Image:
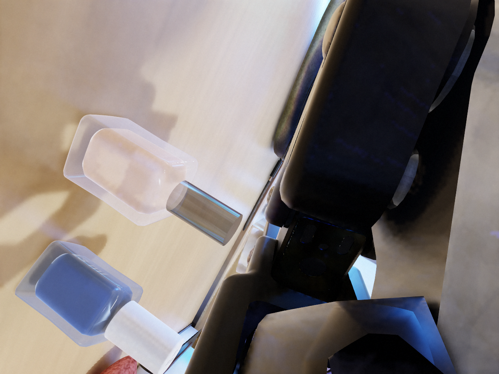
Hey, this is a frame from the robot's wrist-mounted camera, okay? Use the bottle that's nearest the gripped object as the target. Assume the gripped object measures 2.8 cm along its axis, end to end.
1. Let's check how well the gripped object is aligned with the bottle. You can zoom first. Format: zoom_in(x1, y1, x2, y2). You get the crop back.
zoom_in(190, 200, 290, 300)
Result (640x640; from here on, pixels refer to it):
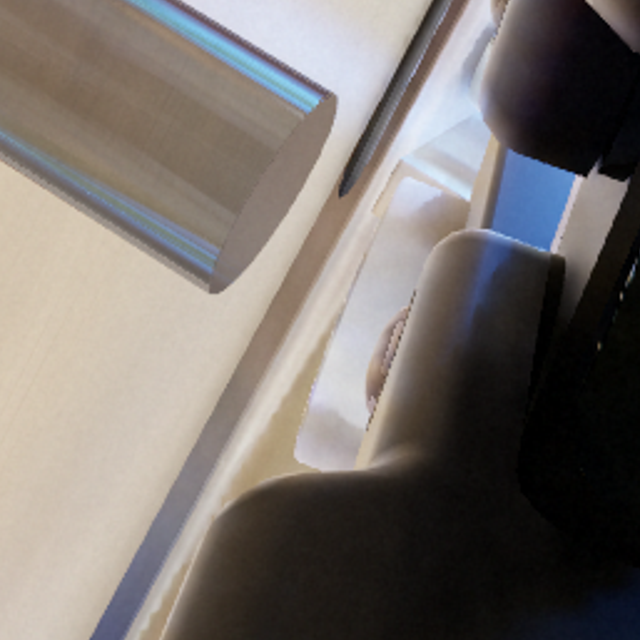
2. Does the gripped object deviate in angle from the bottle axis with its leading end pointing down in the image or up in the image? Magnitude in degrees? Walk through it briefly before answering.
Leading end at (350, 316)
10 mm back along its center line: (513, 382)
If it were straight, that would be at (499, 410)
The difference has a component of 31.4 px up in the image
At about 17.88 px/mm, that's 31.4 / 17.88 = 1.8 mm
Its rear end leans asin(1.8 / 10) = 10° that way, so its leading end points down in the image
So: 10° down
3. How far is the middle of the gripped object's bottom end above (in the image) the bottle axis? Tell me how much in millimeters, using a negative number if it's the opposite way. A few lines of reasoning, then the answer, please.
Leading end at (350, 316), bottle at (276, 194)
Gap along the axis ≈ 6.6 mm
Pushed straight on, it lands at (255, 256)
Its miss has a component of 63.1 px down in the image
Scale that way ≈ 17.71 px/mm
Offset = 63.1 / 17.71 = 3.6 mm
So: -3.6
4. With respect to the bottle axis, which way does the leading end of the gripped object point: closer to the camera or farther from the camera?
closer
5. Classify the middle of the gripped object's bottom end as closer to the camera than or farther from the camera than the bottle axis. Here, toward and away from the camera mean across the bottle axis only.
farther
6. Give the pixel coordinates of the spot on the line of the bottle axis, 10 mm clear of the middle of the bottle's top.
(427, 289)
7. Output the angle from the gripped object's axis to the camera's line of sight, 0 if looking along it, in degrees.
86
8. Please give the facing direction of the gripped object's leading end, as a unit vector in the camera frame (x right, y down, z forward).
[-0.93, -0.35, 0.13]
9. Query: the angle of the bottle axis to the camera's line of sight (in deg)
80
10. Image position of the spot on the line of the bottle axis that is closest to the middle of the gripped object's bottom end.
(375, 256)
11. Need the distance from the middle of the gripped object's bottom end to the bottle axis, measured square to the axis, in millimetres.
6.0
